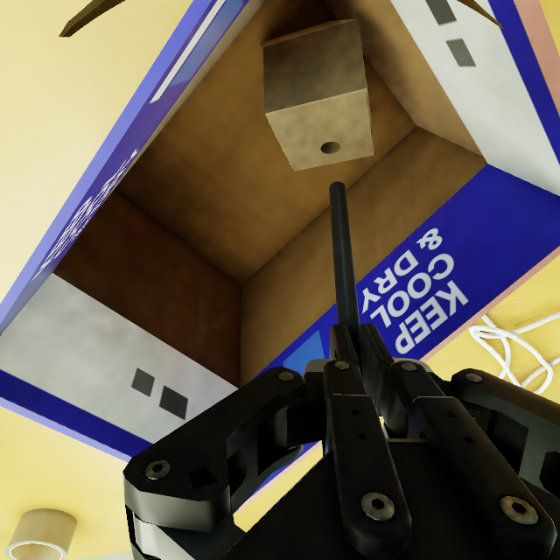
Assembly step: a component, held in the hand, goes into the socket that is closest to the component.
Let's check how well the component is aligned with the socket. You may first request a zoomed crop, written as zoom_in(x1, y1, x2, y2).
zoom_in(250, 70, 410, 230)
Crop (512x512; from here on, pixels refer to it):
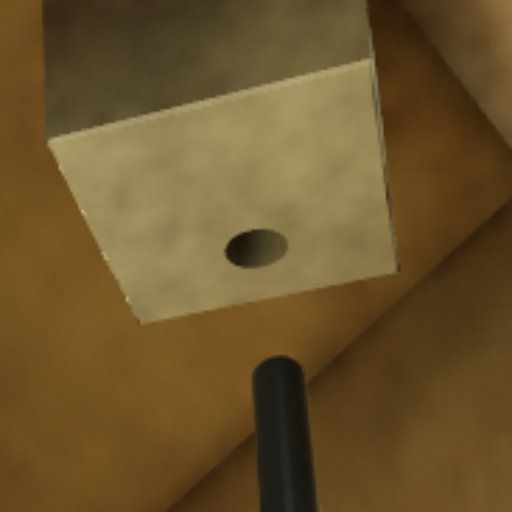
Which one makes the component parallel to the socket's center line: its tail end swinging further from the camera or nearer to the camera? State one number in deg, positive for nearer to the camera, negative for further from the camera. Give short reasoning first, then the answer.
If it were straight, the component would be seen about 60° from end-on
It's seen about 44° from end-on
Its tail end leans 60 - 44 = 16° nearer to the camera, so its leading end points further from the camera
Answer: -16
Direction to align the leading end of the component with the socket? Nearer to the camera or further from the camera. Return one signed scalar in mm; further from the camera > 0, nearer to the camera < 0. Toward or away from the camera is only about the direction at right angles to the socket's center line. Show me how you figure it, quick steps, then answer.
Leading end at (277, 368), socket at (256, 249)
Gap along the axis ≈ 33.3 mm
Pushed straight in, it lands at (265, 215)
Its miss has a component of 31.9 px nearer to the camera
Scale that way ≈ 3.17 px/mm
Offset = 31.9 / 3.17 = 10.1 mm
Answer: 10.1
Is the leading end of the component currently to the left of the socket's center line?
no
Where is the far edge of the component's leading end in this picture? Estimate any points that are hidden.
(278, 386)
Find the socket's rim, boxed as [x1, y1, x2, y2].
[224, 229, 288, 268]
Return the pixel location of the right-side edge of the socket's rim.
(288, 244)
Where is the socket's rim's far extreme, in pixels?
(257, 267)
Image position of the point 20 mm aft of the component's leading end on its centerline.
(284, 449)
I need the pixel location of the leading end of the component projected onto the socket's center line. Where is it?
(267, 397)
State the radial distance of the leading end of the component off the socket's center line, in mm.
10.3
